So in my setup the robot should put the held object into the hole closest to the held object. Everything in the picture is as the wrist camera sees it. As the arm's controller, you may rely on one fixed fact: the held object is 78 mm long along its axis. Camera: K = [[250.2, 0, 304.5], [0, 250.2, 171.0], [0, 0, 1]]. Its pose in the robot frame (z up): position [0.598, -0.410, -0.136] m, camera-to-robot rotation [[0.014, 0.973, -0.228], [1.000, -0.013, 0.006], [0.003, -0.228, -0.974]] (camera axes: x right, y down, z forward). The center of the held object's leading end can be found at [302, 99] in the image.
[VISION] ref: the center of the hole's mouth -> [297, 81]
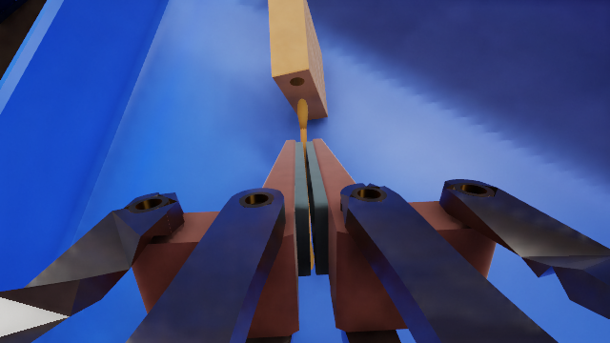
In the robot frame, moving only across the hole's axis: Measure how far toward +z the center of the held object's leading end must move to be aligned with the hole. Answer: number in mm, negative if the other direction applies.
8.6

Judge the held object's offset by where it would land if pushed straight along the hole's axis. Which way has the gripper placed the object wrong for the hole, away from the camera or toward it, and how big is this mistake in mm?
Away from the camera, 8.6 mm.

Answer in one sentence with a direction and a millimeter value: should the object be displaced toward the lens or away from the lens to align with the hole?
It should be displaced 8.6 mm toward the lens.

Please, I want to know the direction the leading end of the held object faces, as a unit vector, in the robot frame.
[-0.96, -0.03, 0.27]

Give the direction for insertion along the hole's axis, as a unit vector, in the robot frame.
[-1.00, -0.06, 0.00]

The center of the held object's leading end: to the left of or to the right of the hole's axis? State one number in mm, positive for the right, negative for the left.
1.6

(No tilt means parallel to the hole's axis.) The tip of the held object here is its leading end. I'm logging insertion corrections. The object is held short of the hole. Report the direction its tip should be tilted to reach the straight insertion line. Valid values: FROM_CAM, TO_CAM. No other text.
FROM_CAM

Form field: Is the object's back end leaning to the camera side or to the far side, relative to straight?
The back end leans 15° to the far side.

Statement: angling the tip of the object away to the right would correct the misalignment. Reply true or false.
false

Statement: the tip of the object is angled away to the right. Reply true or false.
true

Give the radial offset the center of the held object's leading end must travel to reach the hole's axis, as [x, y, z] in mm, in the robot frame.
[0.1, -1.7, 8.6]
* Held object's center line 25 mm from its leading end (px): [304, 154]
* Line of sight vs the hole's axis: 57°
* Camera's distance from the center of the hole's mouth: 11.1 cm
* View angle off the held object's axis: 76°
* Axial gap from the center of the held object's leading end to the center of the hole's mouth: 3.2 mm
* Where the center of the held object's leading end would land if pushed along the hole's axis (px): [301, 92]
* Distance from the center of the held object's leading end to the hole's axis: 8.7 mm
